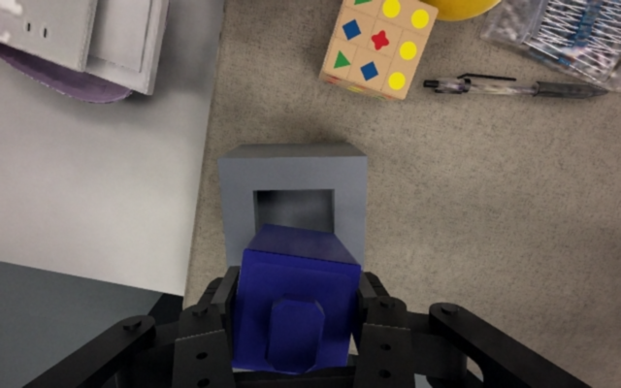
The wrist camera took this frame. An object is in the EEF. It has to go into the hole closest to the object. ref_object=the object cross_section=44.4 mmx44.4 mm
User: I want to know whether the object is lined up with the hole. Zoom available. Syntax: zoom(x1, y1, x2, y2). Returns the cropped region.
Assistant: zoom(140, 58, 470, 388)
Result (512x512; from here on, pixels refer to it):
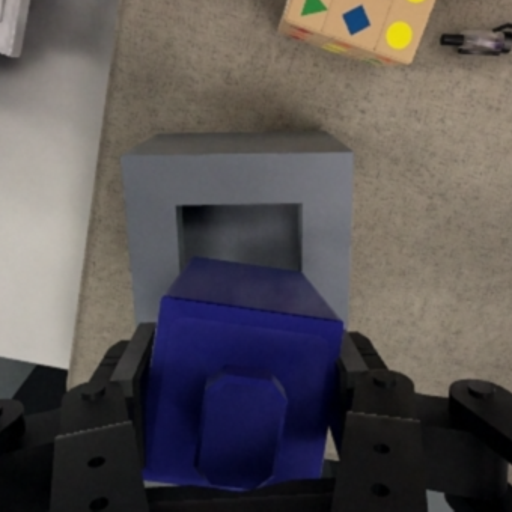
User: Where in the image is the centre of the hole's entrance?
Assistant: (240, 263)
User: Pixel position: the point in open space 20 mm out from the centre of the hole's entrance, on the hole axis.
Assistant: (239, 283)
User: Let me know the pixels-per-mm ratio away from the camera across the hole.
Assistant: 2.3
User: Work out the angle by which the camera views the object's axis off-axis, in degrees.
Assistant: 14
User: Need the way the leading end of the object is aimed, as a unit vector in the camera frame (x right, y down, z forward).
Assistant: [-0.05, -0.03, 1.00]
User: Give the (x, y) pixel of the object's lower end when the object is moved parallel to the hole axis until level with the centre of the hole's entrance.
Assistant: (240, 308)
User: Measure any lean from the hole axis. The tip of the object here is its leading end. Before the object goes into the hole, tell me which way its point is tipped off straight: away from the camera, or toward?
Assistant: Away
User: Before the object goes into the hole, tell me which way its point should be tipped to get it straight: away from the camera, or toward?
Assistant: Toward
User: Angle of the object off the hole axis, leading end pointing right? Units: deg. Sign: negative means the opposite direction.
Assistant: -1
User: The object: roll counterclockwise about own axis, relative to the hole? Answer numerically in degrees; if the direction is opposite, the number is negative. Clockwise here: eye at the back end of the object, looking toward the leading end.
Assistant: -10
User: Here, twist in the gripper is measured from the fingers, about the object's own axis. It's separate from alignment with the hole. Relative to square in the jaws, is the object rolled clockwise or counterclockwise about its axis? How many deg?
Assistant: 10 degrees clockwise
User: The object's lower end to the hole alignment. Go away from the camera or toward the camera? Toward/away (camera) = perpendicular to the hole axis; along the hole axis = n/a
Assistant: toward
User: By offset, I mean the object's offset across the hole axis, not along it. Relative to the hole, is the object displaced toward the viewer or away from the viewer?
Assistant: Away from the viewer
